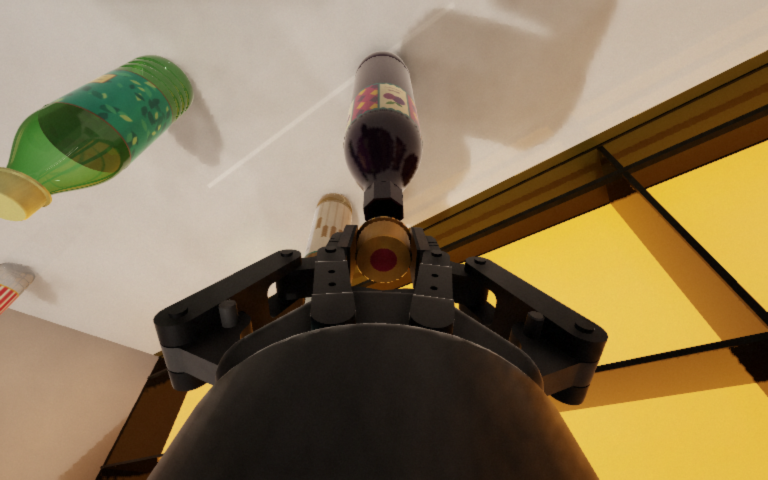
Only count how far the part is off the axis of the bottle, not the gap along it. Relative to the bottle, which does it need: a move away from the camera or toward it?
toward
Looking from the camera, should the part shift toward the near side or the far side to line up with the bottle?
Near side
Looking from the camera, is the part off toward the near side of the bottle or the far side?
Far side
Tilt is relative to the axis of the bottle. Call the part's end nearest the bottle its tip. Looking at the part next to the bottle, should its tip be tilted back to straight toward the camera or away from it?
Its tip should be tilted back toward the camera.
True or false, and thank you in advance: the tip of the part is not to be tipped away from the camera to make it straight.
True
